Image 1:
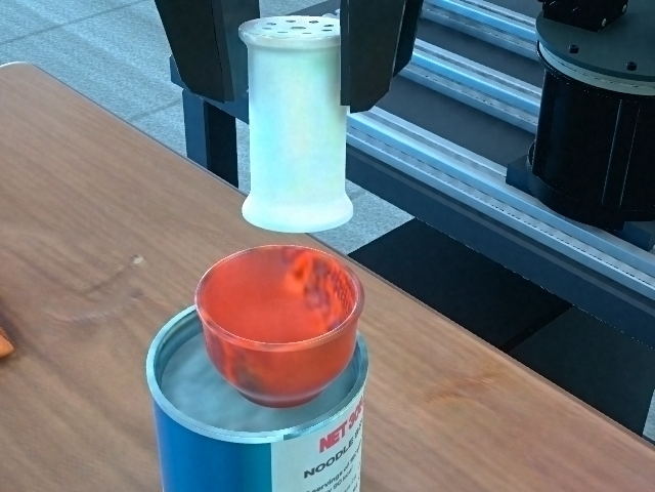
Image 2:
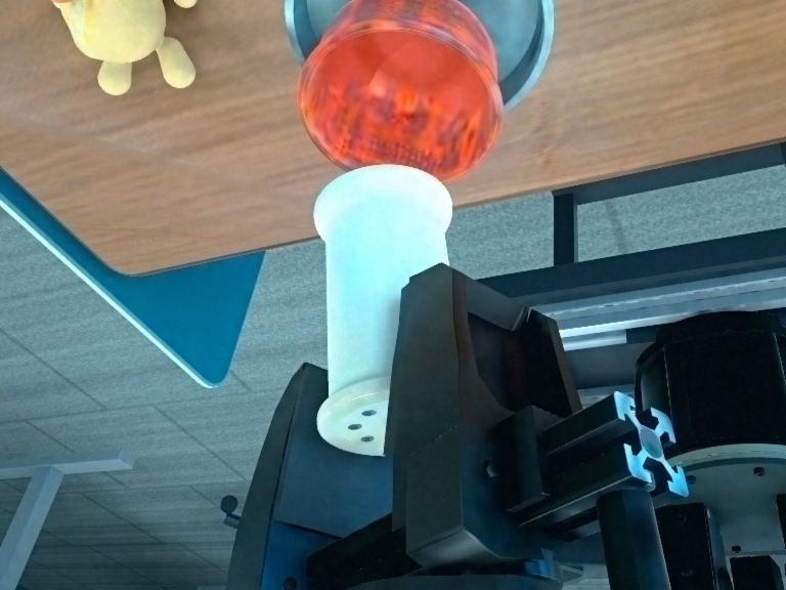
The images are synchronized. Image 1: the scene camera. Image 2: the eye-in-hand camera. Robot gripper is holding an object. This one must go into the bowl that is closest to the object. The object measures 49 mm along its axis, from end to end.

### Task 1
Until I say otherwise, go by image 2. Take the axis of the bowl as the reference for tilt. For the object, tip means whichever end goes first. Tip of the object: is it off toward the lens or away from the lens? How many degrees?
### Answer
Toward the lens, 2°

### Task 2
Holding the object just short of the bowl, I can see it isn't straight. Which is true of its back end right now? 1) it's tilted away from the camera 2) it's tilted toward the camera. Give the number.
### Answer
1

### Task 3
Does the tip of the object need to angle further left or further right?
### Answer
Further right

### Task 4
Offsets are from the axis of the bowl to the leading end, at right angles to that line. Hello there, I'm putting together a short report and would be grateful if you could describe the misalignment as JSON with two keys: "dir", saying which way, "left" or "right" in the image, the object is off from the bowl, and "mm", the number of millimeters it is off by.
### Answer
{"dir": "right", "mm": 1}

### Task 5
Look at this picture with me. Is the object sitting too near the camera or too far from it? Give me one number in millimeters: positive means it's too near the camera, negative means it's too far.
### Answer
-5 mm

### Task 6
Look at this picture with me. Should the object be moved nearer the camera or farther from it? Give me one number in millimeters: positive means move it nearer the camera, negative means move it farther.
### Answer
+5 mm

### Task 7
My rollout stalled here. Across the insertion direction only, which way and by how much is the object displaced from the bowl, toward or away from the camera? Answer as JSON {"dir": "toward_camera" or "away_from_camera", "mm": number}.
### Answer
{"dir": "away_from_camera", "mm": 5}
